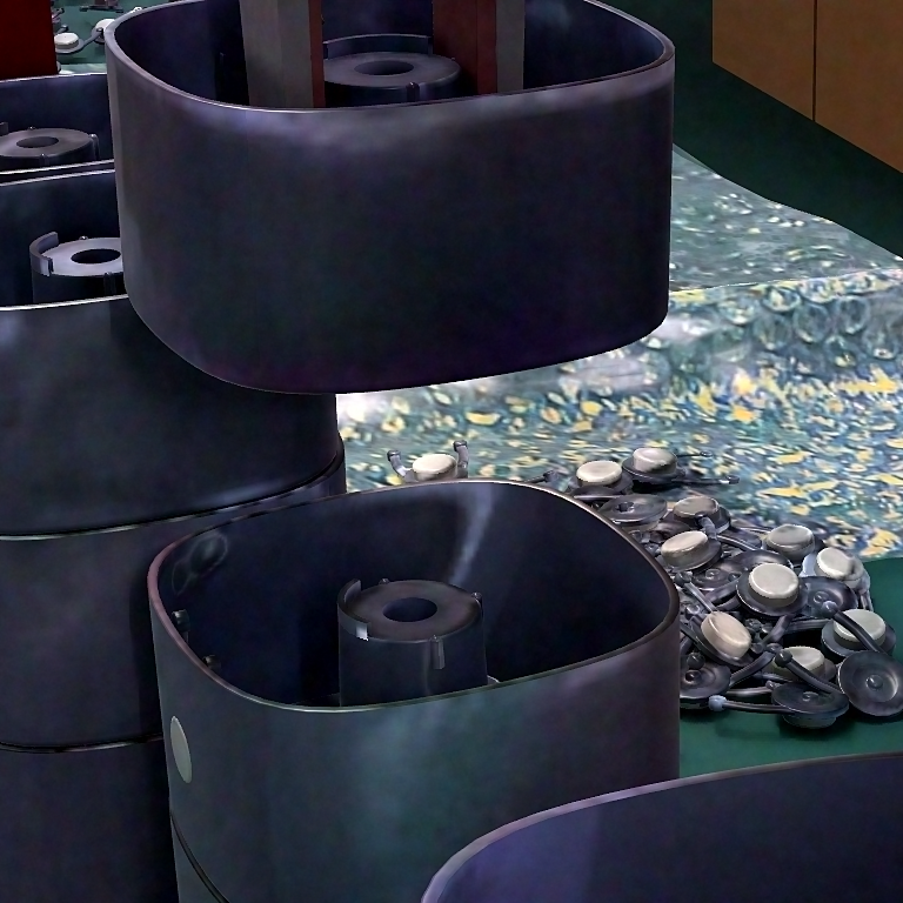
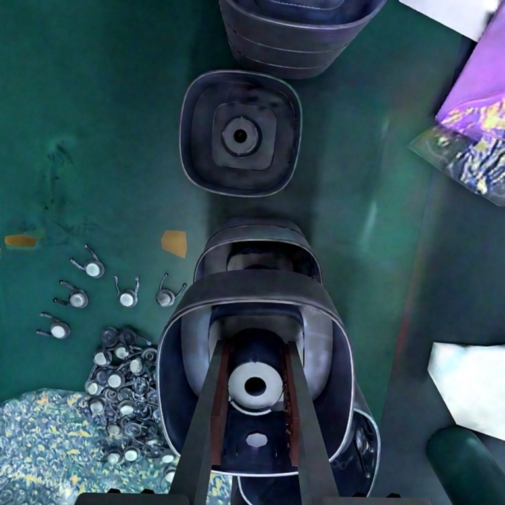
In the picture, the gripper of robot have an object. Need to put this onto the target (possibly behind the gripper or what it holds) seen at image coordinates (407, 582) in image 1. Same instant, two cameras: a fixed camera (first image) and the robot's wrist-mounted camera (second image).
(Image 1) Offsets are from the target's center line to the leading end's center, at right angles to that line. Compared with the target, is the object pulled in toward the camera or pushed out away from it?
Pushed out
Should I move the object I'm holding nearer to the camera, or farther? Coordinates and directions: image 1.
I should move it nearer.
